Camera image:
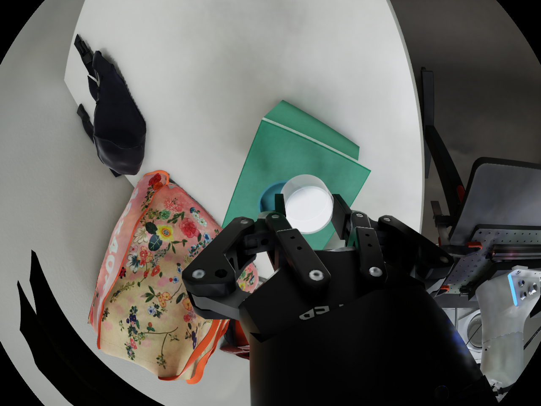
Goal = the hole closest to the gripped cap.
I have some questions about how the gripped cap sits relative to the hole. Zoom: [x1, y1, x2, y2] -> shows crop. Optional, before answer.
[230, 120, 370, 260]
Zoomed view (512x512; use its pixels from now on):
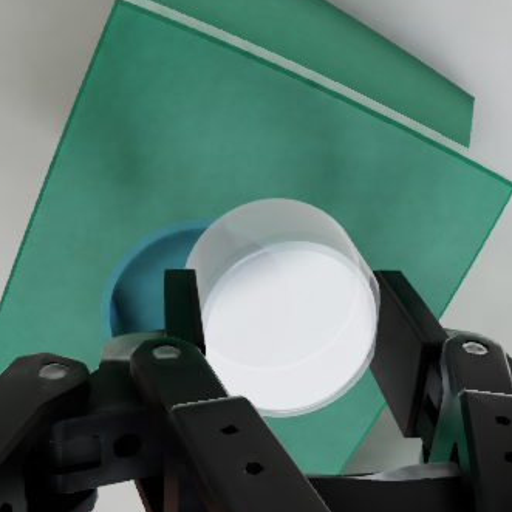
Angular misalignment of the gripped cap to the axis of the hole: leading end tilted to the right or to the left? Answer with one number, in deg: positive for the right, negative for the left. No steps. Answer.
-1
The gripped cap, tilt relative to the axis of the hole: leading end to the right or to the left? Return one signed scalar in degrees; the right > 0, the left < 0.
-1
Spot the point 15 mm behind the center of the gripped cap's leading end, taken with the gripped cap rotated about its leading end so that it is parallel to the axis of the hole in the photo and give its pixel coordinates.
[281, 315]
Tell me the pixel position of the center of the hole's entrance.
[200, 315]
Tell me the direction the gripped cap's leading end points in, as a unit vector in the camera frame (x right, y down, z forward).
[0.00, -0.37, 0.93]
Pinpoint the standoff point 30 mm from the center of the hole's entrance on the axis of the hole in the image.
[208, 377]
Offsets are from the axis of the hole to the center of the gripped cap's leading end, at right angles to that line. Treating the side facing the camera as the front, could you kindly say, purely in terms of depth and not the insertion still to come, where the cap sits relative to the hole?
In front of it
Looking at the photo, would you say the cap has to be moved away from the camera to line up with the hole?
Yes
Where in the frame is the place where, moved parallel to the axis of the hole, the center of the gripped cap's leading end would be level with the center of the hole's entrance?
[270, 281]
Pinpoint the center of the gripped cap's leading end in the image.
[272, 288]
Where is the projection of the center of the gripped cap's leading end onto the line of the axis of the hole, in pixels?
[201, 321]
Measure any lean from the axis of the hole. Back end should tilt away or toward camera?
away
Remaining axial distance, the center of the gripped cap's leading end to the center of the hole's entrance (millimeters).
4 mm
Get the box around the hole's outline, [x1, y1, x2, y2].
[109, 228, 291, 392]
